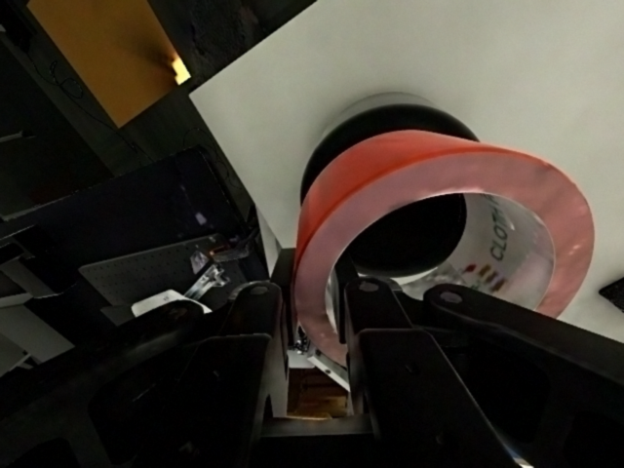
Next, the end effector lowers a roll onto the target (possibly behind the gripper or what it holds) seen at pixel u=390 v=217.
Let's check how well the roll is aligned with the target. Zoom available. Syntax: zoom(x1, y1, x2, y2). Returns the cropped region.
zoom(240, 70, 570, 400)
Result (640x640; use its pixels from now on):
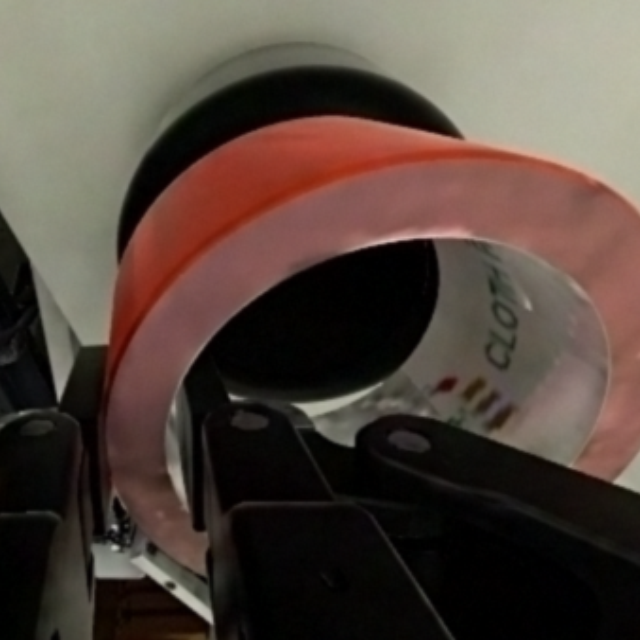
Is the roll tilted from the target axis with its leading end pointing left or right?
left
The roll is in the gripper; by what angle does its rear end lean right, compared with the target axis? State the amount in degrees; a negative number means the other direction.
12
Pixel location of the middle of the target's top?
x=291, y=285
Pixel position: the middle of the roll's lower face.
x=295, y=313
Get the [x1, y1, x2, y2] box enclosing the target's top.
[163, 149, 441, 387]
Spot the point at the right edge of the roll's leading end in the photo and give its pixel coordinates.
x=487, y=263
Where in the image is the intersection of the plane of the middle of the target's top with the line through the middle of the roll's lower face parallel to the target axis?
x=289, y=280
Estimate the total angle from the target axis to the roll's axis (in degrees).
12
